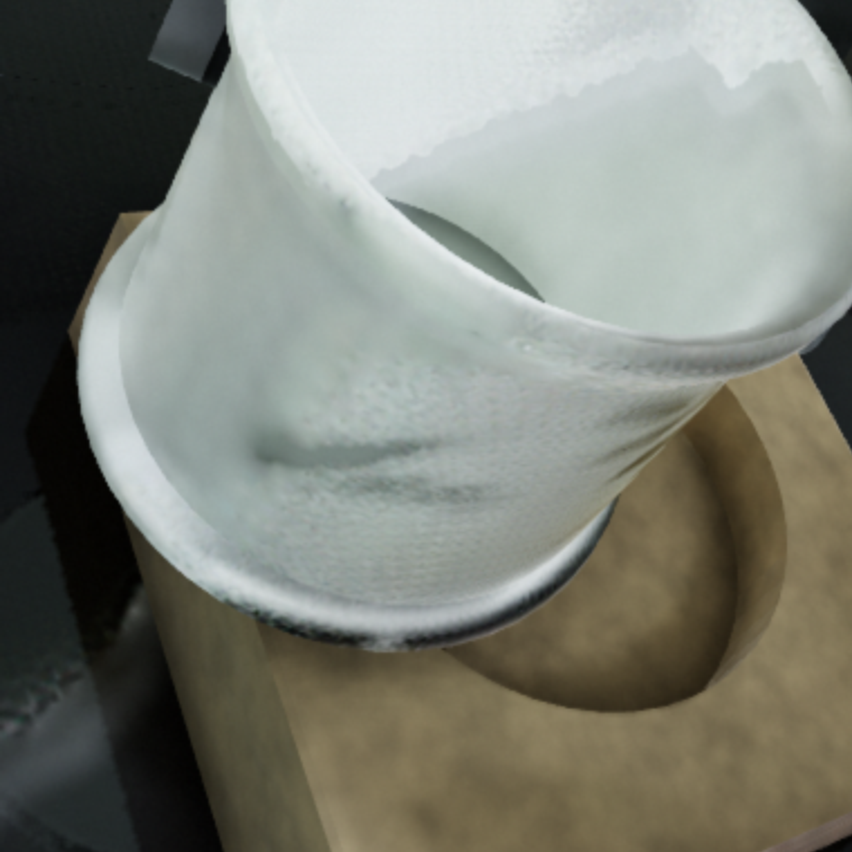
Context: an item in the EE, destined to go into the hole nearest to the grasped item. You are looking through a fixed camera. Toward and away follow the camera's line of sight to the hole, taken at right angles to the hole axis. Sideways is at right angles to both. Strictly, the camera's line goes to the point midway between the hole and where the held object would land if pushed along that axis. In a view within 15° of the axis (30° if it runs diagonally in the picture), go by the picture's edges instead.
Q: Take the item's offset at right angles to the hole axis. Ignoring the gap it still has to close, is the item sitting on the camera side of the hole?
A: Yes
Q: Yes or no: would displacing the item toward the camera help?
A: No
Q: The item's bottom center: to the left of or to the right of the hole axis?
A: left
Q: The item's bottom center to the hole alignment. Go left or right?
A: right
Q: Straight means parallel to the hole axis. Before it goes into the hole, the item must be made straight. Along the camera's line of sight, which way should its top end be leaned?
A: Away from the camera
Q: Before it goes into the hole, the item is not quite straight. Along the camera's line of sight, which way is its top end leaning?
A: Toward the camera
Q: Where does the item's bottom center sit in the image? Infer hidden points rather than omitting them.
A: (366, 396)
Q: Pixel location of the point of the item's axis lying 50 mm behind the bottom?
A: (546, 133)
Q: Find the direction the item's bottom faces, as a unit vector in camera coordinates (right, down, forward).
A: [-0.50, 0.59, 0.63]
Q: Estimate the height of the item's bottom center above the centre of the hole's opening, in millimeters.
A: 7 mm
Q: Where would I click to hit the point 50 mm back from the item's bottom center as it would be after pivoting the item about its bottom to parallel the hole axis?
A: (552, 124)
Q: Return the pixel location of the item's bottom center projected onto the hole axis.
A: (597, 441)
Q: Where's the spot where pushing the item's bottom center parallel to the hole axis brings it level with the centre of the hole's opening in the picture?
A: (344, 428)
